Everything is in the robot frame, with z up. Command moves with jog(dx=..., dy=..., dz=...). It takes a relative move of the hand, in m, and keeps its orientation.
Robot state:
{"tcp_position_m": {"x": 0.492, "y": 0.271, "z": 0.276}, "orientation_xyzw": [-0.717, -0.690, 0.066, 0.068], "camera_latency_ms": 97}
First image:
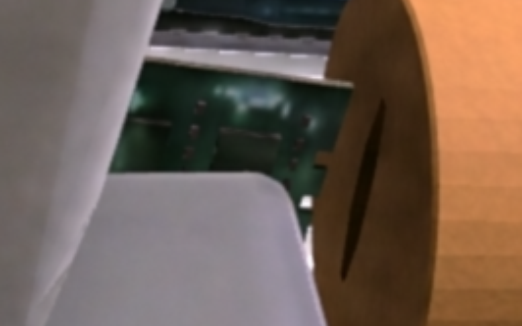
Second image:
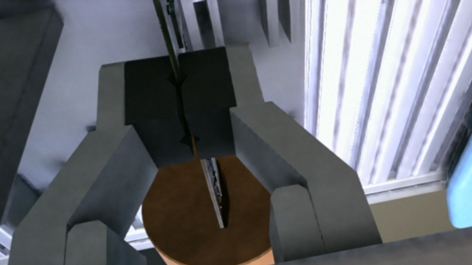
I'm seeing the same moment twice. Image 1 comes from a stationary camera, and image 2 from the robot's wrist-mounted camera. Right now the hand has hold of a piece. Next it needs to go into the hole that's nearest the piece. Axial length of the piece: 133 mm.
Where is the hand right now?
{"x": 0.492, "y": 0.271, "z": 0.276}
